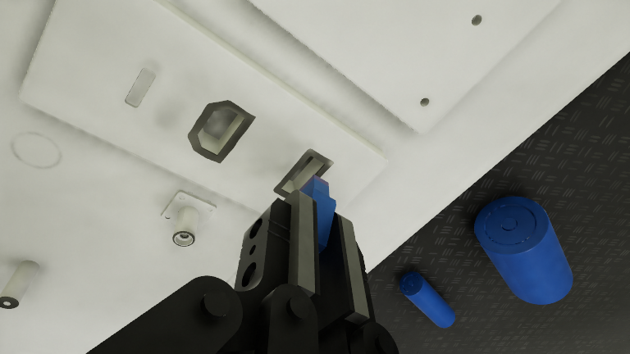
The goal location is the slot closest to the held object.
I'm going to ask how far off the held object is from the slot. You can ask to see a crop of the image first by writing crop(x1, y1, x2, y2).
crop(260, 120, 380, 240)
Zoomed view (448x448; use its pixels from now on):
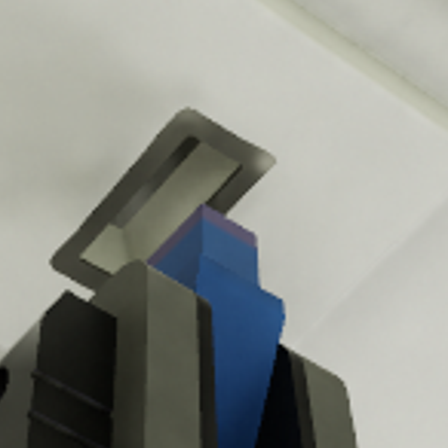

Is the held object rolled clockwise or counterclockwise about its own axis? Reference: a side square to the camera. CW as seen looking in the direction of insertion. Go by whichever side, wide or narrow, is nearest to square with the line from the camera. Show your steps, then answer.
Across its leading end, its midline runs from (144, 262) to (198, 292)
Square to the camera, that would run from (137, 277) to (205, 278)
So it's rolled about 36° clockwise
Answer: Clockwise

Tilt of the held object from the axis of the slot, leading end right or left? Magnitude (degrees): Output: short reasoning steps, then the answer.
Leading end at (171, 277)
10 mm back along its center line: (170, 349)
If it were straight, that would be at (186, 345)
The difference has a component of 15.7 px left
At about 10.99 px/mm, that's 15.7 / 10.99 = 1.4 mm
Its tail end leans asin(1.4 / 10) = 8° that way, so its leading end points right
Answer: Right, 8°

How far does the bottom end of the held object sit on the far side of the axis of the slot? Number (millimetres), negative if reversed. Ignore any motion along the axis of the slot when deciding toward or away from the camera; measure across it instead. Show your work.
Leading end at (171, 277), slot at (159, 213)
Gap along the axis ≈ 13.2 mm
Pushed straight in, it lands at (155, 198)
Its miss has a component of 15.3 px closer to the camera
Scale that way ≈ 7.6 px/mm
Offset = 15.3 / 7.6 = 2.0 mm
Answer: -2.0

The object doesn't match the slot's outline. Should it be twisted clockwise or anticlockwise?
clockwise

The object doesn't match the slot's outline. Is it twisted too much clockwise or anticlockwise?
anticlockwise
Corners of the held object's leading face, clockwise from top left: (202, 202), (257, 234), (144, 346), (90, 318)
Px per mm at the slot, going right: 9.5
